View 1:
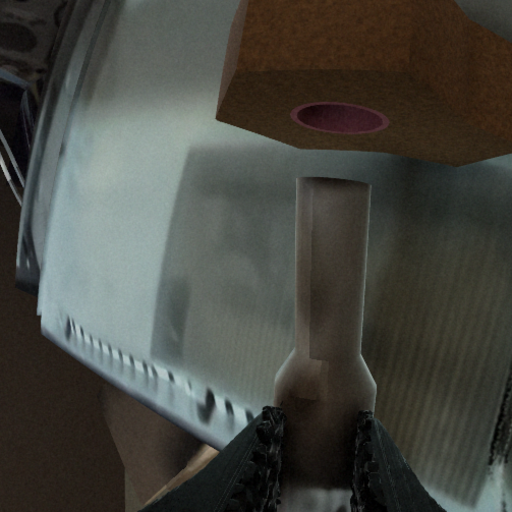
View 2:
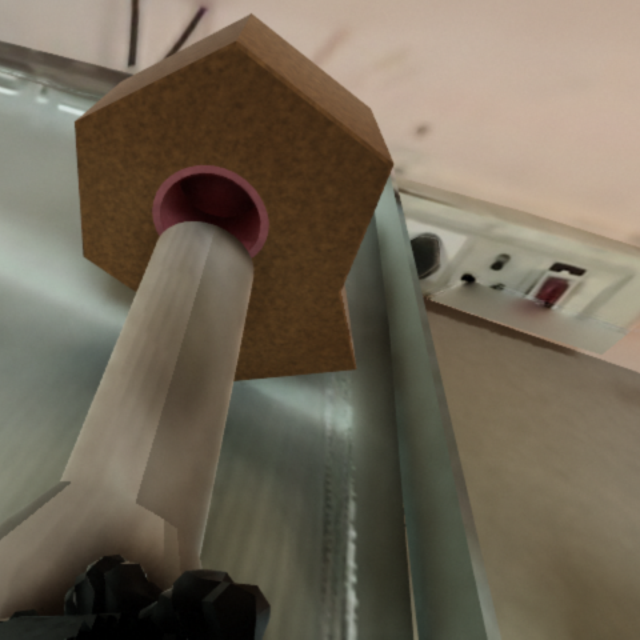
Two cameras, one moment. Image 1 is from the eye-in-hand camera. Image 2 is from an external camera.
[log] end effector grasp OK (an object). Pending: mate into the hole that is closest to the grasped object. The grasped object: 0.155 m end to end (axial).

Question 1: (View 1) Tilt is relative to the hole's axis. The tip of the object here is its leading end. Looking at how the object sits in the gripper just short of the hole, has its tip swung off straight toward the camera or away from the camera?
Its tip has swung 5° toward the camera.
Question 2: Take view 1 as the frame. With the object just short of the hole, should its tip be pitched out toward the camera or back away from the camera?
Back away from the camera
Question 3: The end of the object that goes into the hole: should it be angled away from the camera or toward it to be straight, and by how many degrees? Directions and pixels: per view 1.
Away from the camera, 5°
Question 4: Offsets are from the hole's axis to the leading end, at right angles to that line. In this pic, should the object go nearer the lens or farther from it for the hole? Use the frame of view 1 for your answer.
Farther
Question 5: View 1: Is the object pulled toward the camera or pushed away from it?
pulled
